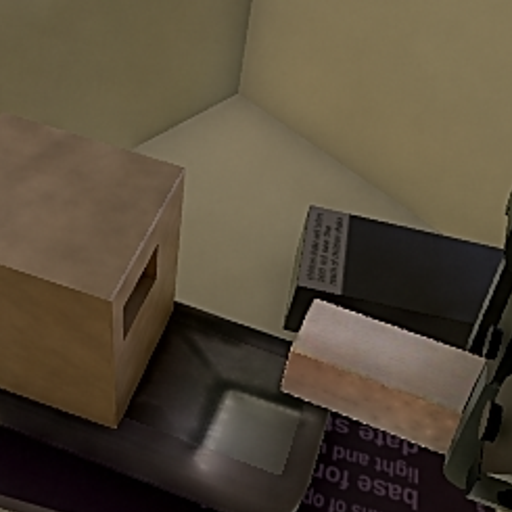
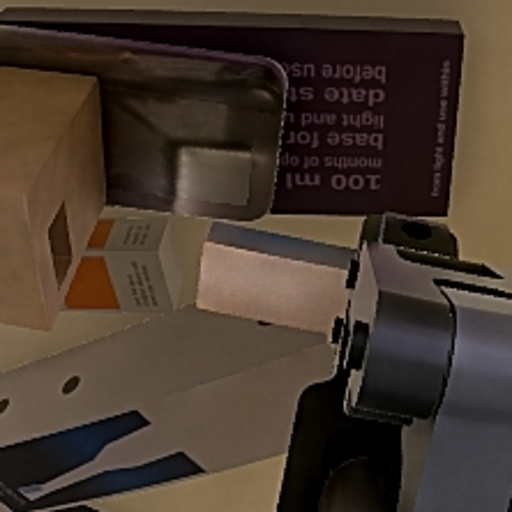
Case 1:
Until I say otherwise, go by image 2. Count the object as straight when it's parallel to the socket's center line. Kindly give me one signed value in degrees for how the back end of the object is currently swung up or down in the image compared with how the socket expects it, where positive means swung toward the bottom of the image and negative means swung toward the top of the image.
+6.7°

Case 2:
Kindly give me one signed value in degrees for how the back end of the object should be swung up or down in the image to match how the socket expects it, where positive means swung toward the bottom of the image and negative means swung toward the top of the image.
-6.7°

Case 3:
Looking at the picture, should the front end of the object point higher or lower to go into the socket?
lower
